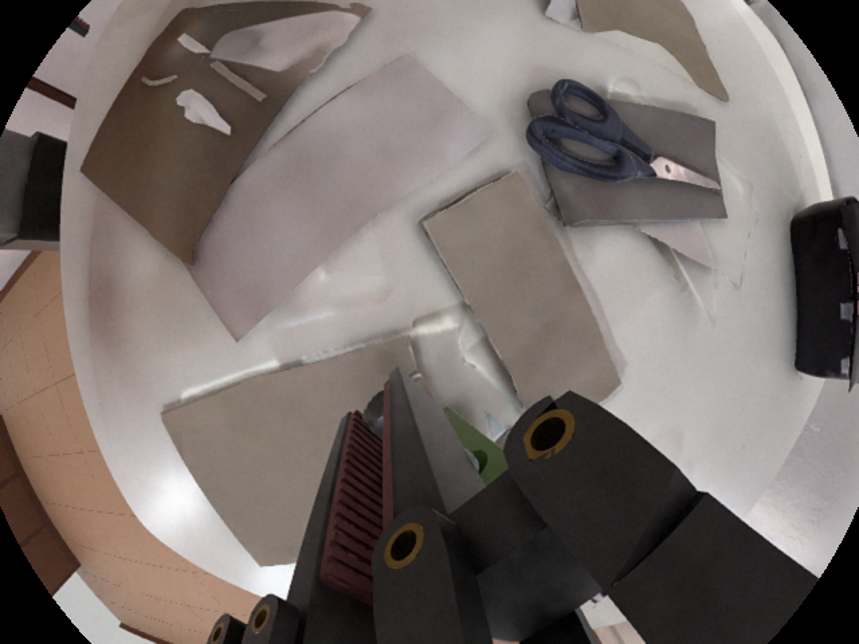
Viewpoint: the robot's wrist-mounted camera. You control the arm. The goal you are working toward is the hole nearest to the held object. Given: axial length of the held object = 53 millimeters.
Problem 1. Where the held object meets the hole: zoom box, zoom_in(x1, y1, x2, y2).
zoom_in(400, 400, 540, 540)
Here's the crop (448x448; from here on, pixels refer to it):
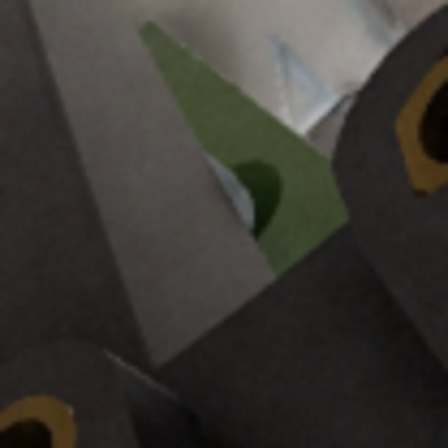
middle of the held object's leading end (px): (211, 230)
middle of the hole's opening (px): (216, 220)
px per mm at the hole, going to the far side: 3.9
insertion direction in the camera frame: [0.61, 0.78, 0.15]
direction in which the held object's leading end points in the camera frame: [0.62, 0.66, 0.42]
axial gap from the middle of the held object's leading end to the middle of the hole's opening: 2 mm
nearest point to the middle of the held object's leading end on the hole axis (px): (206, 210)
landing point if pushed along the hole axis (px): (220, 239)
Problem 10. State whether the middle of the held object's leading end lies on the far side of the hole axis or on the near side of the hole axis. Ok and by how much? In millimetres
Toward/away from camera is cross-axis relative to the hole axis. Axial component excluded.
5 mm to the near side
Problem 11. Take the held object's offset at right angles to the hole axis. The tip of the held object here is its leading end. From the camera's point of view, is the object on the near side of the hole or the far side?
The near side.
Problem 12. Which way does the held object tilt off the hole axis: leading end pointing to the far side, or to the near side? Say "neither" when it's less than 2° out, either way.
far side
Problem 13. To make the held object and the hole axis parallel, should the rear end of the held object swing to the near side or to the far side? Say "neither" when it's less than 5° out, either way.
far side
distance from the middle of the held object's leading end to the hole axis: 5 mm
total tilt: 17°
